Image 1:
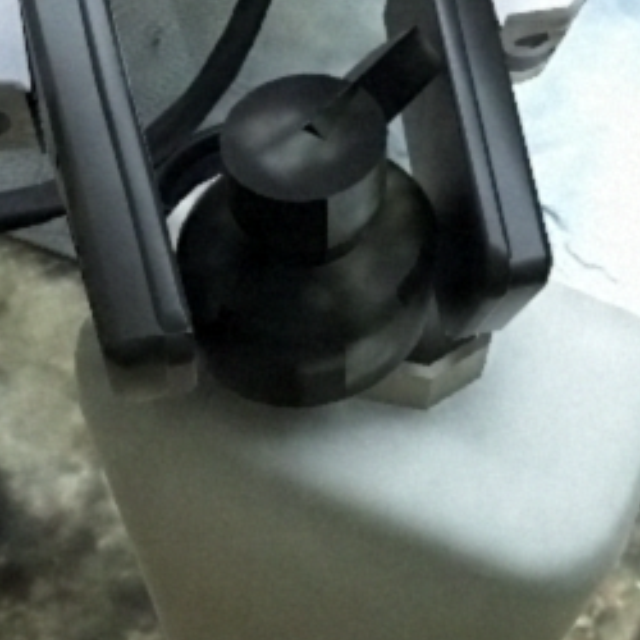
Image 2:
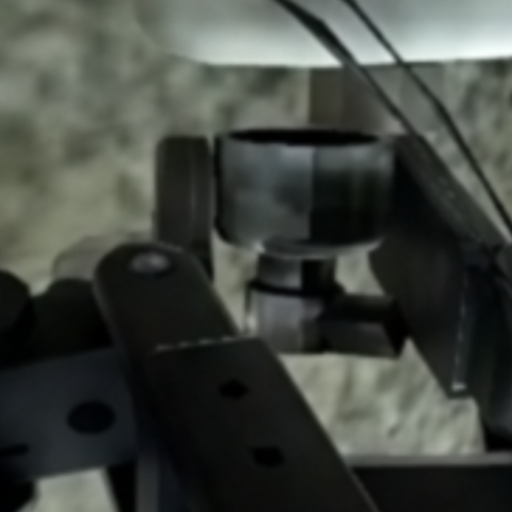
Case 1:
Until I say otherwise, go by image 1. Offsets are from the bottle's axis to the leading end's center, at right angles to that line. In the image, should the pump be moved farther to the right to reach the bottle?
Yes
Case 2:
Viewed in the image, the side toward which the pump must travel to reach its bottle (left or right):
Right
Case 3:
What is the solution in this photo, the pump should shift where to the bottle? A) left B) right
B
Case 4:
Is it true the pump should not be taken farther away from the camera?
No
